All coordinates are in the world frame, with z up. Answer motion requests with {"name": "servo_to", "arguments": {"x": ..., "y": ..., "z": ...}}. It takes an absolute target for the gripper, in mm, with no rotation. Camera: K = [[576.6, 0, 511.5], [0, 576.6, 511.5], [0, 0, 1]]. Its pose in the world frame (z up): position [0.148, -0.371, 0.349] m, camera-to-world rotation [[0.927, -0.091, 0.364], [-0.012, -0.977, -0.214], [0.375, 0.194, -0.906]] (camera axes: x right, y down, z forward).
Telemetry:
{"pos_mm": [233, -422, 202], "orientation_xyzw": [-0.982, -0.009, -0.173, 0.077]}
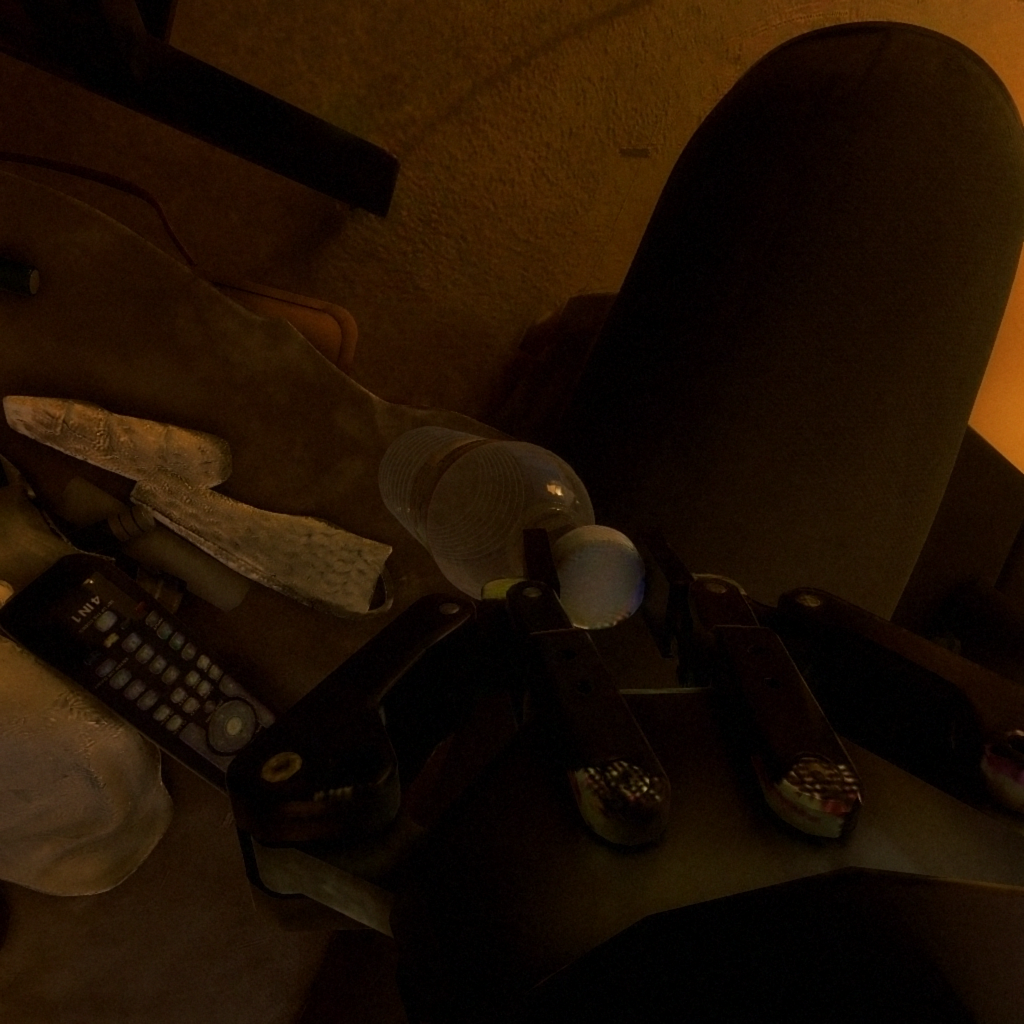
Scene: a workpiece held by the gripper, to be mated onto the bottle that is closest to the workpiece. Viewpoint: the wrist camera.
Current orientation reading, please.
[-0.982, -0.009, -0.173, 0.077]
